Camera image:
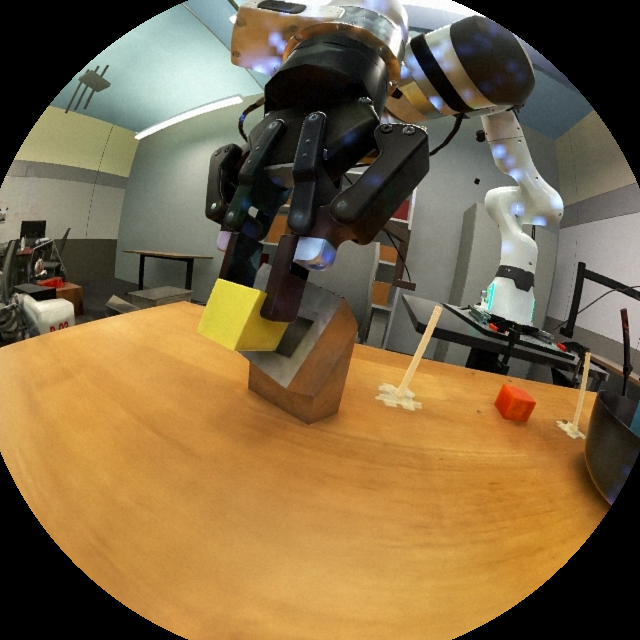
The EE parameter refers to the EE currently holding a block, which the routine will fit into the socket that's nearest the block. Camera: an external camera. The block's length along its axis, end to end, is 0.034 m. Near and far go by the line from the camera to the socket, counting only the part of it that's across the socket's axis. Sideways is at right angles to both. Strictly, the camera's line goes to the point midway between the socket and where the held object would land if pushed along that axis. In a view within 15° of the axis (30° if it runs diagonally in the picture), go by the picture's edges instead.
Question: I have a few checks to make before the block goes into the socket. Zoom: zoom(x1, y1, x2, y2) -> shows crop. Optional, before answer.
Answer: zoom(190, 230, 340, 380)
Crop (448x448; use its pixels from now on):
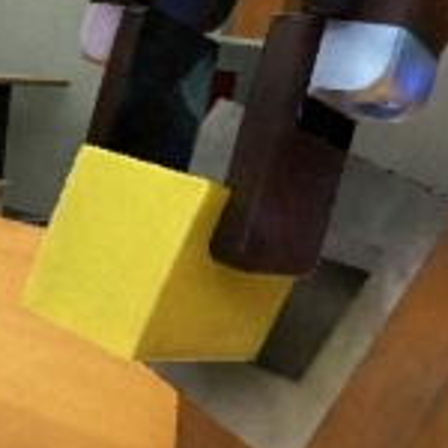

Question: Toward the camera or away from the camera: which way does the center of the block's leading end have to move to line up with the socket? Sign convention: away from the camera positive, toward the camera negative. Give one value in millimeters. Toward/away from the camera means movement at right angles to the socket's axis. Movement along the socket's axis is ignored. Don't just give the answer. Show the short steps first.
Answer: Leading end at (229, 273), socket at (277, 293)
Gap along the axis ≈ 7.4 mm
Pushed straight in, it lands at (247, 287)
Its miss has a component of 27.3 px away from the camera
Scale that way ≈ 4.27 px/mm
Offset = 27.3 / 4.27 = 6.4 mm
Answer: -6.4

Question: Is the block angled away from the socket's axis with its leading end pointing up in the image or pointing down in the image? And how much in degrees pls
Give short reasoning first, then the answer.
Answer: Leading end at (229, 273)
30 mm back along its center line: (118, 252)
If it were straight, that would be at (134, 201)
The difference has a component of 49.2 px down in the image
At about 6.55 px/mm, that's 49.2 / 6.55 = 7.5 mm
Its back end leans asin(7.5 / 30) = 14° that way, so its leading end points up in the image
Answer: Up, 14 degrees

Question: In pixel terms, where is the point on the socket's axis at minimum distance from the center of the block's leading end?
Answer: (259, 279)
